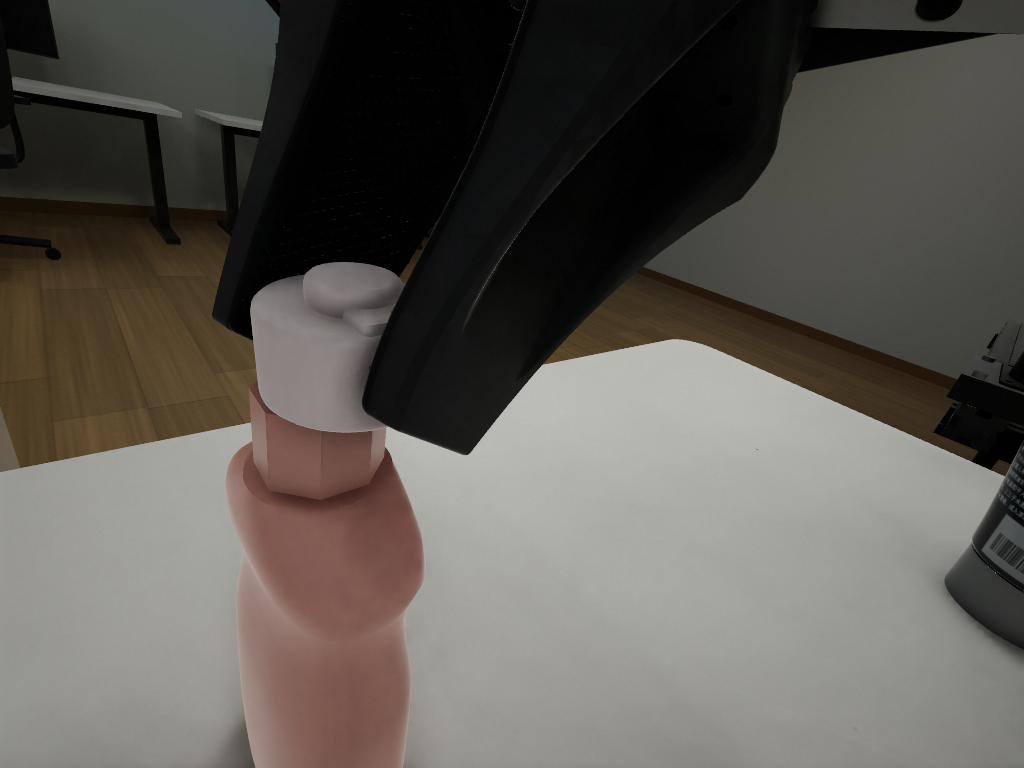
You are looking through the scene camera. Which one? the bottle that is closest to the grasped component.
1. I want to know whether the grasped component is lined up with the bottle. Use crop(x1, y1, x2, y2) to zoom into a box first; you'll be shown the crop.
crop(160, 260, 450, 550)
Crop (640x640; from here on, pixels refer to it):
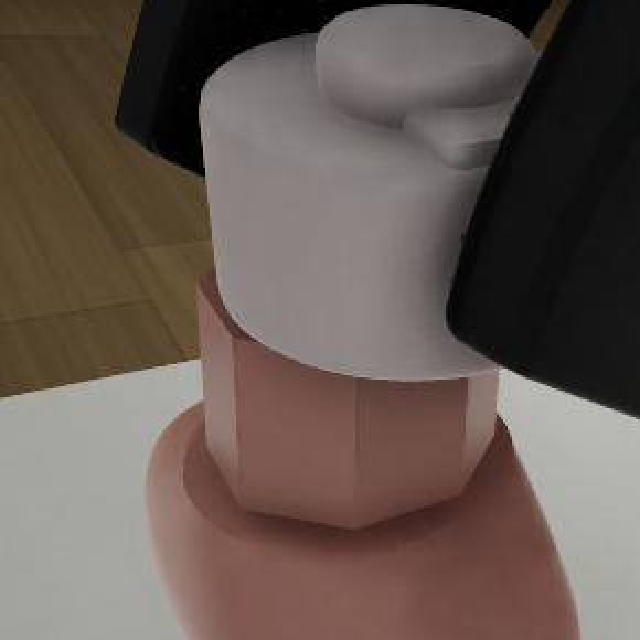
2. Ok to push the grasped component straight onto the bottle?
Not yet. Swing the grasped component's top 2 degrees right and 2 degrees away from the camera, pivoting on its leading end. Shift the grasped component 4.4 mm left and 1.5 mm away from the camera. Then slide it straight on.
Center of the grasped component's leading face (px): (422, 282)
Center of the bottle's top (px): (356, 283)
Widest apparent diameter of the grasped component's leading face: 384 px
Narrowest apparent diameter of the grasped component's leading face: 188 px
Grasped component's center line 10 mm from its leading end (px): (422, 152)
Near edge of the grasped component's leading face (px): (424, 390)
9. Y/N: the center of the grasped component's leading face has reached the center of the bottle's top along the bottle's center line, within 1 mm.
Yes
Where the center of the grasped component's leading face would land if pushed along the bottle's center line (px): (421, 294)
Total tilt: 3 degrees
